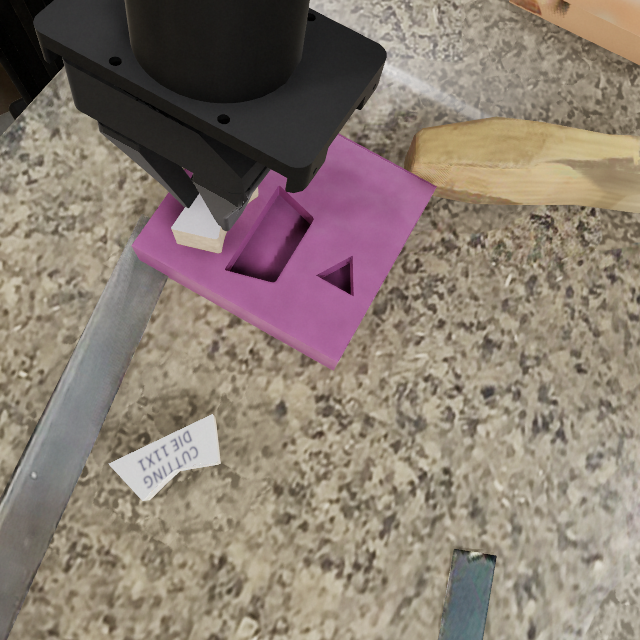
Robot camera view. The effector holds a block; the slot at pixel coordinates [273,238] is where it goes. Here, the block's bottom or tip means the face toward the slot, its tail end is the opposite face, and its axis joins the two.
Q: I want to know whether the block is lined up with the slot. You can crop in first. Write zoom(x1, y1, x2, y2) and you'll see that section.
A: zoom(60, 70, 400, 410)
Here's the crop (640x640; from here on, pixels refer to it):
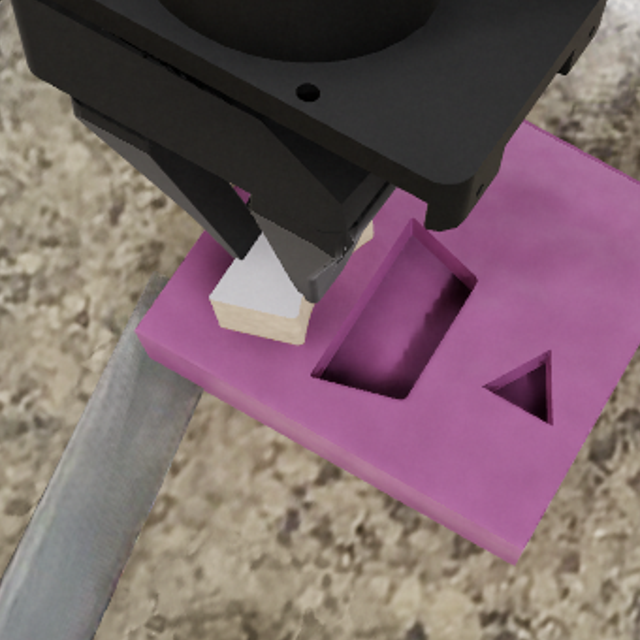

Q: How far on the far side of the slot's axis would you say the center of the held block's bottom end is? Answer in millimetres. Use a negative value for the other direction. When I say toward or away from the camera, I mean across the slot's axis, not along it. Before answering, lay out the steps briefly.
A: Bottom at x=304, y=270, slot at x=402, y=316
Gap along the axis ≈ 1.0 mm
Pushed straight in, it lands at x=304, y=272
Its miss has a component of 51.4 px away from the camera
Scale that way ≈ 3.59 px/mm
Offset = 51.4 / 3.59 = 14.3 mm
Answer: 14.3

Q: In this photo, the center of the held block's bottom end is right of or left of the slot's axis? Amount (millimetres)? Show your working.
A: Bottom at x=304, y=270, slot at x=402, y=316
Gap along the axis ≈ 1.0 mm
Pushed straight in, it lands at x=304, y=272
Its miss has a component of 92.9 px left
Scale that way ≈ 3.87 px/mm
Offset = 92.9 / 3.87 = 24.0 mm
Answer: Left, 24.0 mm
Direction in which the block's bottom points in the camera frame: [-0.06, 0.27, 0.96]
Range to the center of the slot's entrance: 31.8 cm
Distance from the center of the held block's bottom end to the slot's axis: 27.9 mm
